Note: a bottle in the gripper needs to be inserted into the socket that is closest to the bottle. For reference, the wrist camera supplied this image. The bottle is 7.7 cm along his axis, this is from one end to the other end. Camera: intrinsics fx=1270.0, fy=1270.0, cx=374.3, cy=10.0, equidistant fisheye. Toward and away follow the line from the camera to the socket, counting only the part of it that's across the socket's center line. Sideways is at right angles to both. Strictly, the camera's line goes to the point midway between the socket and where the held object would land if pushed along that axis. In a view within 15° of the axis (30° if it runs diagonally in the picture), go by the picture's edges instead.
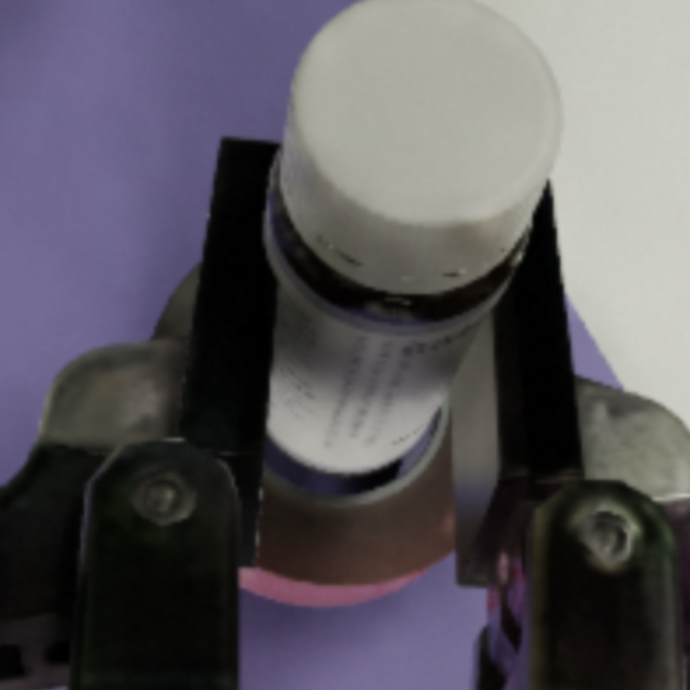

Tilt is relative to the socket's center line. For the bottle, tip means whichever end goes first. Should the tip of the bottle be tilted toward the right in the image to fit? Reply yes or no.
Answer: no
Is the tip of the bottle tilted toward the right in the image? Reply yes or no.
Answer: yes
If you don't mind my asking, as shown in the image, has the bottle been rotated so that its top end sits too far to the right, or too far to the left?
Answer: Its top end sits 4° too far to the left.
